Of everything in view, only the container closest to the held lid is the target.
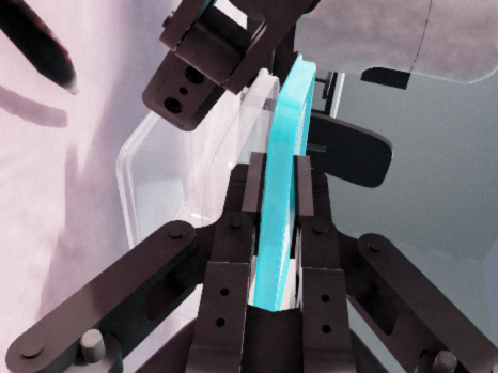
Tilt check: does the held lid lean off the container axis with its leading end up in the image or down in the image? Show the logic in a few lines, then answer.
Leading end at (276, 197)
10 mm back along its center line: (294, 200)
If it were straight, that would be at (293, 201)
The difference has a component of 1.4 px up in the image
At about 1.83 px/mm, that's 1.4 / 1.83 = 0.8 mm
Its tail end leans asin(0.8 / 10) = 5° that way, so its leading end points down in the image
Final answer: Down

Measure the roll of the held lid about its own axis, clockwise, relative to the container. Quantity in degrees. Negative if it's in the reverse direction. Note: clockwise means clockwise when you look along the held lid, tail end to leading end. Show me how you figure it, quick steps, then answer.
Across its leading end, its midline runs from (265, 299) to (289, 72)
Matched to the container, that would run from (271, 274) to (283, 88)
So it's rolled about 16° clockwise
Final answer: 16

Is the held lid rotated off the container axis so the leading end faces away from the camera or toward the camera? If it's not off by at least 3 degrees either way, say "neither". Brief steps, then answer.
If it were straight, the held lid would be seen about 84° from end-on
It's seen about 85° from end-on
Its tail end leans 85 - 84 = 1° away from the camera, so its leading end points toward the camera
Final answer: neither

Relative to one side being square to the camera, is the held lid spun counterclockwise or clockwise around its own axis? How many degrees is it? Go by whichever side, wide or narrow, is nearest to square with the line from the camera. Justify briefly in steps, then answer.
Across its leading end, its midline runs from (265, 299) to (289, 72)
Square to the camera, that would run from (254, 333) to (296, 72)
So it's rolled about 31° counterclockwise
Final answer: Counterclockwise, 31 degrees

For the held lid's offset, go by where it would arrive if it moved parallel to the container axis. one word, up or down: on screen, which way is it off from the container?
up

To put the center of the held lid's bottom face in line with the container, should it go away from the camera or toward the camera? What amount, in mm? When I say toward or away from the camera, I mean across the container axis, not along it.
Unclear from this view: somewhere between 4.0 mm toward and 13.0 mm away. I'd look again from closer, or from another side.

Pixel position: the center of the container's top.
(250, 207)

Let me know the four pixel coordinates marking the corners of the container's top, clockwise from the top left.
(281, 63), (264, 219), (219, 348), (223, 184)

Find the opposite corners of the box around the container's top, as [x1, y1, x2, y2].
[219, 63, 281, 348]

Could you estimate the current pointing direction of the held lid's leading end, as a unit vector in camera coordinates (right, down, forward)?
[-0.99, -0.14, 0.09]

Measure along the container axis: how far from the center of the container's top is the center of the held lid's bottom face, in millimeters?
13.8 mm

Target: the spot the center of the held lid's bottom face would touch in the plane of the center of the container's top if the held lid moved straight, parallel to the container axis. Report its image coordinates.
(252, 191)

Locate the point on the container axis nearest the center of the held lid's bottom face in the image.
(273, 213)
